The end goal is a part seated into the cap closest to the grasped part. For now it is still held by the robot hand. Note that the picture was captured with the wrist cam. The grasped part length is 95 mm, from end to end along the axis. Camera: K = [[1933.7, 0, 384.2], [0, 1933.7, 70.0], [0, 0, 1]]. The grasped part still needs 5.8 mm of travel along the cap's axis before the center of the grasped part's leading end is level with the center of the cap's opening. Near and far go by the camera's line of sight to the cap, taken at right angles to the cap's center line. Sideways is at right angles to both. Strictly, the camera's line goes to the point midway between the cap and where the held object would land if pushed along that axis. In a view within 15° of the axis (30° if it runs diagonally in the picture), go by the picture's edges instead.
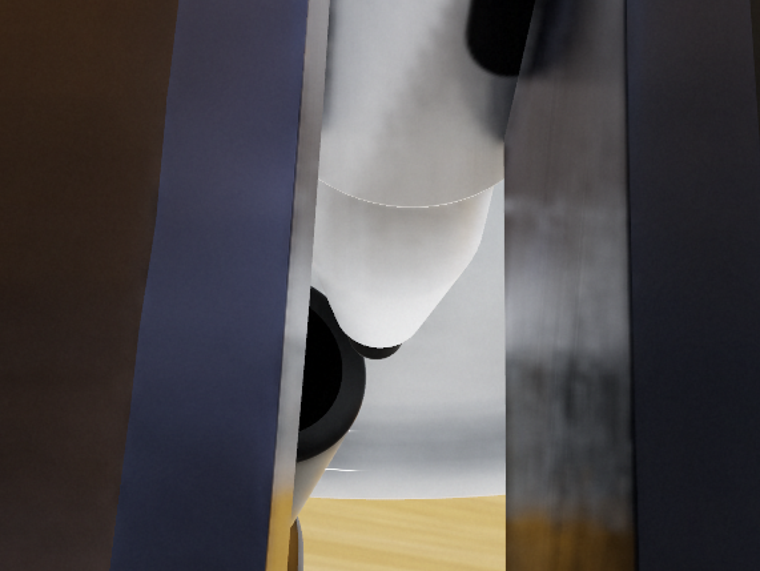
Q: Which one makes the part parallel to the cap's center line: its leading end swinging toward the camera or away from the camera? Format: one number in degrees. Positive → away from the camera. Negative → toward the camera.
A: -8
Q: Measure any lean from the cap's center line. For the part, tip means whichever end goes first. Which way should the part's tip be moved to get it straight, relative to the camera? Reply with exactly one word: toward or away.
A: toward
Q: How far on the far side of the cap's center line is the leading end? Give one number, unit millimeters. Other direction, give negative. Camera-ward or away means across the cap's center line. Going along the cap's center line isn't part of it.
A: -0.3
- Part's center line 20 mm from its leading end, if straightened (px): (529, 83)
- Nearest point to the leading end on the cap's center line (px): (293, 298)
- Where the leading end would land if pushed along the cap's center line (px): (339, 409)
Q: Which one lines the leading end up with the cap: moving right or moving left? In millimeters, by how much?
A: Left, 4.0 mm
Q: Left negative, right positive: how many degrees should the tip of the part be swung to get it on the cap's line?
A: -10°
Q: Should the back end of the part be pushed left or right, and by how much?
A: Right, 10°
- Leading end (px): (374, 349)
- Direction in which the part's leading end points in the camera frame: [-0.06, 0.54, 0.84]
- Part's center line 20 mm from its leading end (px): (404, 100)
